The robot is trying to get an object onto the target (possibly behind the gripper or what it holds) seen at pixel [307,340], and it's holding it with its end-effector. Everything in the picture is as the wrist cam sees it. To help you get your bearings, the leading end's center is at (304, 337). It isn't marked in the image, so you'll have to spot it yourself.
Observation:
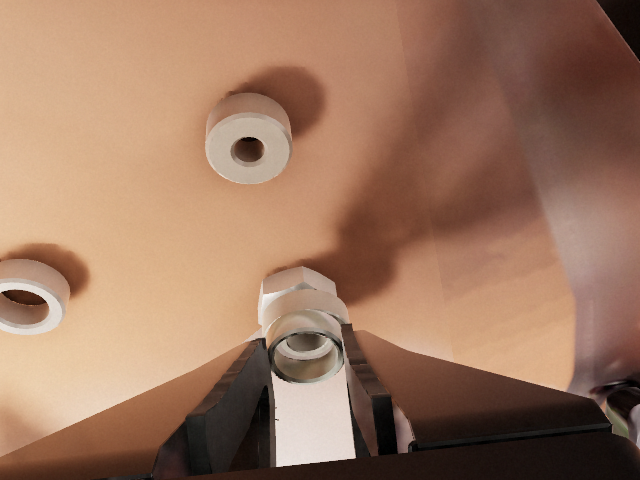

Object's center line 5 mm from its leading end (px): (305, 352)
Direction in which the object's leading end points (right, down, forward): [-0.06, -0.57, 0.82]
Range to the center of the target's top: 16.5 cm
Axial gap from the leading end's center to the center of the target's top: 5.7 mm
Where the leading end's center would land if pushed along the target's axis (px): (303, 318)

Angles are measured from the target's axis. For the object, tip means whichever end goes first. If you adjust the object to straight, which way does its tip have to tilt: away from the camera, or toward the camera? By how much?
Toward the camera, 8 degrees

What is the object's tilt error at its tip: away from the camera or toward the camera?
The tip is off by 8° away from the camera.

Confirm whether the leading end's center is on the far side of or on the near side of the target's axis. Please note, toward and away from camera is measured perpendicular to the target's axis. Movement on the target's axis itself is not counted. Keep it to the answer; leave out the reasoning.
Near side

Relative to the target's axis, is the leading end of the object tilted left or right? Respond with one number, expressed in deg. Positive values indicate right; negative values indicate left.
1

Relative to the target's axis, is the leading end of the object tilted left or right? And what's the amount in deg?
Right, 1°

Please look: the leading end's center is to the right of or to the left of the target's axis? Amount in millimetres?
Left, 0.5 mm
